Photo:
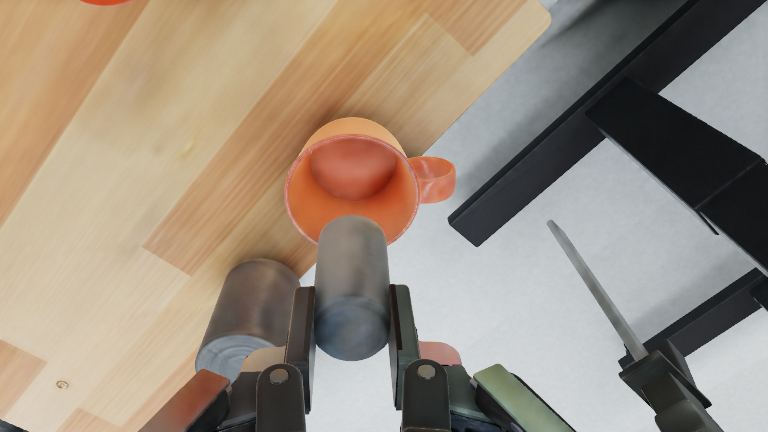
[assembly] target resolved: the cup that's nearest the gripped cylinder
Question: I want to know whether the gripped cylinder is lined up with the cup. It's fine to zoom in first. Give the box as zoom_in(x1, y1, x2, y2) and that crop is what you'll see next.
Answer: zoom_in(160, 20, 530, 390)
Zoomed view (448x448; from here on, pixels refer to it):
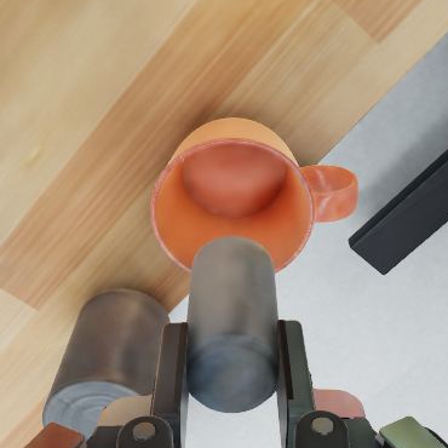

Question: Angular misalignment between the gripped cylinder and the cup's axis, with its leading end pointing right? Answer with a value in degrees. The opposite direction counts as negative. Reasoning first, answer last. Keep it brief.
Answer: Leading end at (233, 270)
50 mm back along its center line: (232, 370)
If it were straight, that would be at (231, 367)
The difference has a component of 1.2 px right
At about 3.64 px/mm, that's 1.2 / 3.64 = 0.3 mm
Its tail end leans asin(0.3 / 50) = 0° that way
So: 0

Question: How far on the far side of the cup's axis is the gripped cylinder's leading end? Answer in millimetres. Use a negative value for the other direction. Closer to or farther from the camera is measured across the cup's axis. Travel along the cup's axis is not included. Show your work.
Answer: Leading end at (233, 270), cup at (233, 216)
Gap along the axis ≈ 16.2 mm
Pushed straight in, it lands at (233, 246)
Its miss has a component of 30.2 px to the far side
Scale that way ≈ 2.44 px/mm
Offset = 30.2 / 2.44 = 12.4 mm
So: 12.4

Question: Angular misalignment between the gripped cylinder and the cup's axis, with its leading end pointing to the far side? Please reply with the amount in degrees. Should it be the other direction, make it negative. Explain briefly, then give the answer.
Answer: If it were straight, the gripped cylinder would be seen about 32° from end-on
It's seen about 33° from end-on
Its tail end leans 33 - 32 = 1° to the far side, so its leading end points to the near side
So: -1
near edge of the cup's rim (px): (234, 143)
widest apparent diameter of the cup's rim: 153 px
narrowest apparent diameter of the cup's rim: 136 px
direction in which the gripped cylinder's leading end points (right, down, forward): [-0.05, -0.51, 0.86]
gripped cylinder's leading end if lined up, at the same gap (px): (232, 238)
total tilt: 1°
